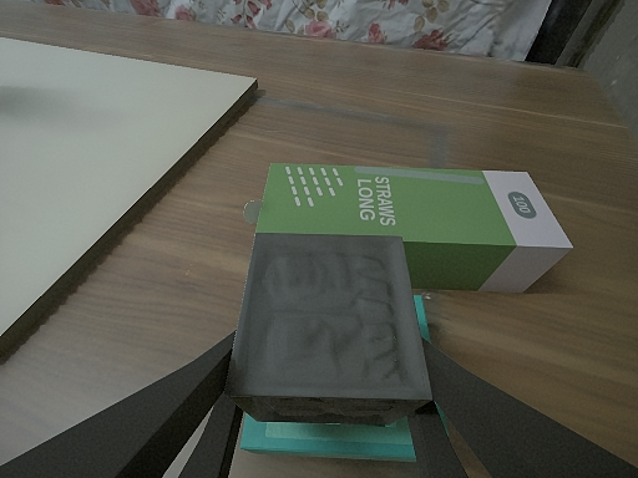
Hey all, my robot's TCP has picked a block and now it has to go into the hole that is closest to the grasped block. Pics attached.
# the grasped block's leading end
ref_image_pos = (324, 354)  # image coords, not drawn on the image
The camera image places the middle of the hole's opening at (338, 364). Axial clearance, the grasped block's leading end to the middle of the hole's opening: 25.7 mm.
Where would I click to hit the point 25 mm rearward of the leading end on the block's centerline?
(325, 334)

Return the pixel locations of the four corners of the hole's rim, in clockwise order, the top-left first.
(292, 313), (385, 317), (396, 427), (280, 421)

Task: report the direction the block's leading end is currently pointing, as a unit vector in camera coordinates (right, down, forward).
[-0.01, 0.61, 0.79]

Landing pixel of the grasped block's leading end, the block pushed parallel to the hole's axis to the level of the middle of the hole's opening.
(322, 369)

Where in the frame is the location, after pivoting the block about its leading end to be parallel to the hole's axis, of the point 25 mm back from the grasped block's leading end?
(325, 333)

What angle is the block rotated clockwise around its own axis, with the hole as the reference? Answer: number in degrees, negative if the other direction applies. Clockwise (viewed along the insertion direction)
-1

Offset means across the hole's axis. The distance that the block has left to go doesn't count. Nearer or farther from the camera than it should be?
nearer

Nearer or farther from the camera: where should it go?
farther

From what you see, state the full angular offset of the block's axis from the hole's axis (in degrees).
1

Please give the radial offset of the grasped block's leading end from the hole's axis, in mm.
9
